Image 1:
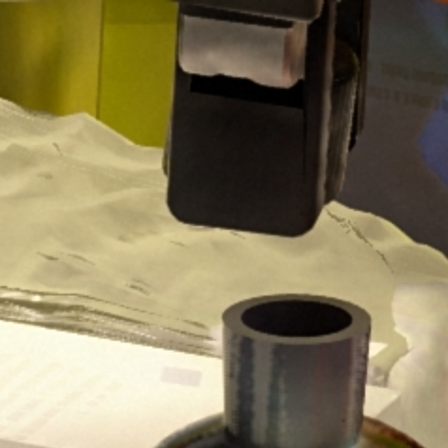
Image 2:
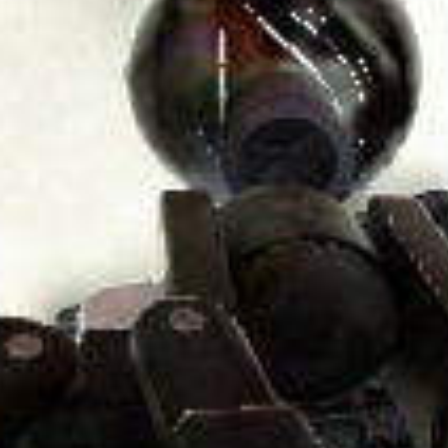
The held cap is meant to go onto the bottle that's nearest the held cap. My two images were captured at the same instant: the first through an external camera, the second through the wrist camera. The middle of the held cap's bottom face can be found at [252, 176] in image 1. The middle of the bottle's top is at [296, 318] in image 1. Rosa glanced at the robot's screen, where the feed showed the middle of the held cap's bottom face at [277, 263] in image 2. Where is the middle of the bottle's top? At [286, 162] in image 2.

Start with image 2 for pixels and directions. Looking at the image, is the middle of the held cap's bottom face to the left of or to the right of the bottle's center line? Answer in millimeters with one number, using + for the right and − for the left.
-4
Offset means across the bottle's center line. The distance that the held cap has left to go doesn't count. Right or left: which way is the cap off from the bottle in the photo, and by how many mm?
Left, 4 mm
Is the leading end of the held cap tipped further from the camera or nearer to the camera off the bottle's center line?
Further
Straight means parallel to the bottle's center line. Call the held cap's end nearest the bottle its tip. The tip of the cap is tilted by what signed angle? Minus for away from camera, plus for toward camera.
-5°
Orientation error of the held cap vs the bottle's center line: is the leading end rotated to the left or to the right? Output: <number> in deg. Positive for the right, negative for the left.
-7
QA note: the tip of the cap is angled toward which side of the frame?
Left
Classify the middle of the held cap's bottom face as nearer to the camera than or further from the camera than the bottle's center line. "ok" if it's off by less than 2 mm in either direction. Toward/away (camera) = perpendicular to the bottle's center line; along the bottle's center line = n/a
Further
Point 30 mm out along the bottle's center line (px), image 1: [302, 123]
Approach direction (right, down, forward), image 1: [0.01, 0.93, 0.36]
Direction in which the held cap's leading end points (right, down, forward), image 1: [-0.08, 0.87, 0.48]
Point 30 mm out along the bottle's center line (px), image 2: [302, 252]
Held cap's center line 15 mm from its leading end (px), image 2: [297, 308]
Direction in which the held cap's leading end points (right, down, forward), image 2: [0.03, -0.27, 0.96]
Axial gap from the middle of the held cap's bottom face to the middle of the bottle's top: 21 mm
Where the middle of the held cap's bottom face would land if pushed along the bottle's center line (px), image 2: [269, 201]
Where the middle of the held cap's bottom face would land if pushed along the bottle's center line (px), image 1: [248, 308]
